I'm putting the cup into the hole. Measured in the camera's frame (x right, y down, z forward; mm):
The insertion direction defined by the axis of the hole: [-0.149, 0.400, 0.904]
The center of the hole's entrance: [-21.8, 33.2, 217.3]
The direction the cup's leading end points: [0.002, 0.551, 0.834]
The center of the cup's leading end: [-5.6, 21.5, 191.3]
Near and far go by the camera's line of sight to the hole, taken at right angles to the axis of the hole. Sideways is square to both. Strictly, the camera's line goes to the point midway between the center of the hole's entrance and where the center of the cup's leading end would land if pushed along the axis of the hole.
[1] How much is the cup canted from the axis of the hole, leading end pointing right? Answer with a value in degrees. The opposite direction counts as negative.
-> 11
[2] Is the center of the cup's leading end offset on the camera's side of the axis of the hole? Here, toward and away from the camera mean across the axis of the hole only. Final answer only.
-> no
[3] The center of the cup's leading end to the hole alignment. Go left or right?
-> left
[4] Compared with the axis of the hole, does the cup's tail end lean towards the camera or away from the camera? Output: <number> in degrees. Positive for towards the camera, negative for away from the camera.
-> -7
